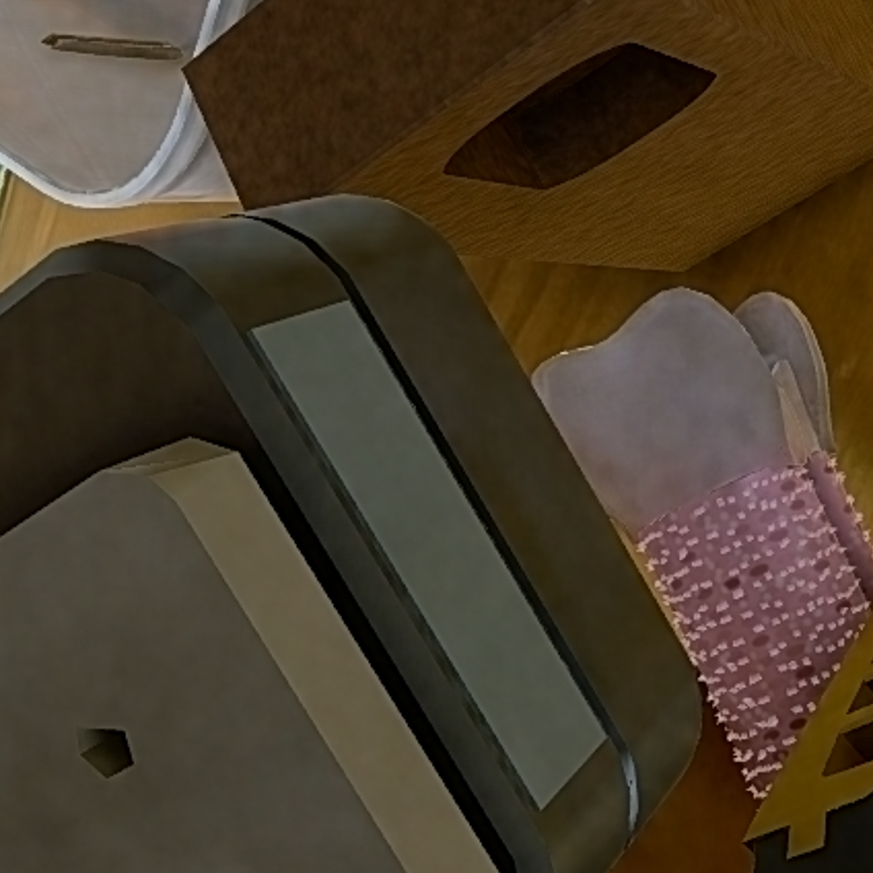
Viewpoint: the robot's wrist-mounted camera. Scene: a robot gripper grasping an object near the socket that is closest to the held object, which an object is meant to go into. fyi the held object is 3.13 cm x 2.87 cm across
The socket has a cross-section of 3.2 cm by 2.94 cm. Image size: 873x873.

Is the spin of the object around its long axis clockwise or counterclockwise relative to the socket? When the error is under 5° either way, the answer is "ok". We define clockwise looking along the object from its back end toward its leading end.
ok
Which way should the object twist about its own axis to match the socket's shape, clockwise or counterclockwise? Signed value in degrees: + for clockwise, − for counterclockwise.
-1
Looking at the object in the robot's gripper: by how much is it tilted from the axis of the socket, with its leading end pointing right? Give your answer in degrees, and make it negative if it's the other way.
0
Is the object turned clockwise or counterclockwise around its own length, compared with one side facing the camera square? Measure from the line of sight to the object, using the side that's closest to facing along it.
counterclockwise
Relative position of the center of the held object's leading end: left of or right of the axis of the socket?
left
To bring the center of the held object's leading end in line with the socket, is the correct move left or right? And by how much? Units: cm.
0.24 cm right
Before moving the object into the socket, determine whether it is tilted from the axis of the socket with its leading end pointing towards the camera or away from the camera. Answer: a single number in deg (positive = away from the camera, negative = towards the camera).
0
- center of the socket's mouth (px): (583, 122)
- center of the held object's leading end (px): (655, 325)
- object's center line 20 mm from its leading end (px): (724, 473)
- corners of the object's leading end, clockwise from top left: (518, 371), (677, 277), (778, 284), (638, 364)
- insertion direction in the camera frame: [-0.42, -0.91, 0.06]
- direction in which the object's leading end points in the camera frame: [-0.42, -0.91, 0.05]
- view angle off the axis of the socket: 70°
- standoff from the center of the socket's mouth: 2.74 cm
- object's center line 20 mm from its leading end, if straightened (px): (723, 473)
